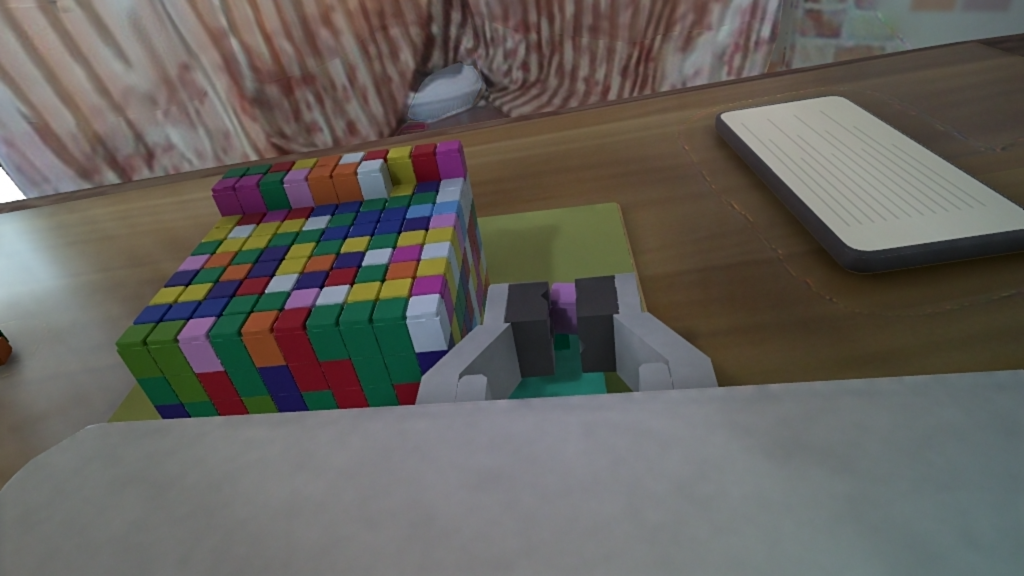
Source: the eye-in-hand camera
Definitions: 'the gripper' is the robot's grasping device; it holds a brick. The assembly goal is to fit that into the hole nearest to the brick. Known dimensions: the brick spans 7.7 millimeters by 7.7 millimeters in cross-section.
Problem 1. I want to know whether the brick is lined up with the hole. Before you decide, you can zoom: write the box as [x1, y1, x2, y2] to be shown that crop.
[510, 260, 680, 430]
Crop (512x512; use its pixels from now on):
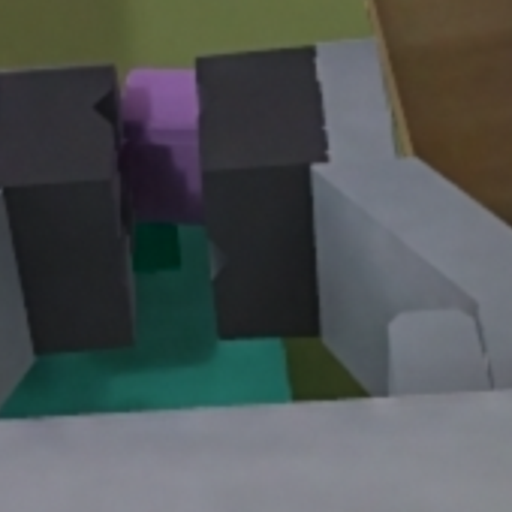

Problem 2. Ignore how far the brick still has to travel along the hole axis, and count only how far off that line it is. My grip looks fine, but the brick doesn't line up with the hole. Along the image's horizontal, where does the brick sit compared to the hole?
To the right of it.

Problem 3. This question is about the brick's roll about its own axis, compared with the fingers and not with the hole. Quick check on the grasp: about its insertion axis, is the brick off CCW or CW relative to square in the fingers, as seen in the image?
CW

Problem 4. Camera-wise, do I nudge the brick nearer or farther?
farther

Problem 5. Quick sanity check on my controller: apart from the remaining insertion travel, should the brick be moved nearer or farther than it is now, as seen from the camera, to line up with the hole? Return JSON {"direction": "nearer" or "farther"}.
{"direction": "farther"}

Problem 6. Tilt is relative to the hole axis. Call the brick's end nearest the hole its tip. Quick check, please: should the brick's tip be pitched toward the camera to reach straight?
Yes
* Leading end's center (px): (177, 194)
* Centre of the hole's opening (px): (135, 245)
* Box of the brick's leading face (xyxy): [127, 162, 227, 227]
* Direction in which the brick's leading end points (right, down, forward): [0.15, 0.76, 0.63]
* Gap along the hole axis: 13 mm
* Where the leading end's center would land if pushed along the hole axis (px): (189, 303)
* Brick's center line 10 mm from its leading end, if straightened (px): (167, 102)
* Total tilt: 4°
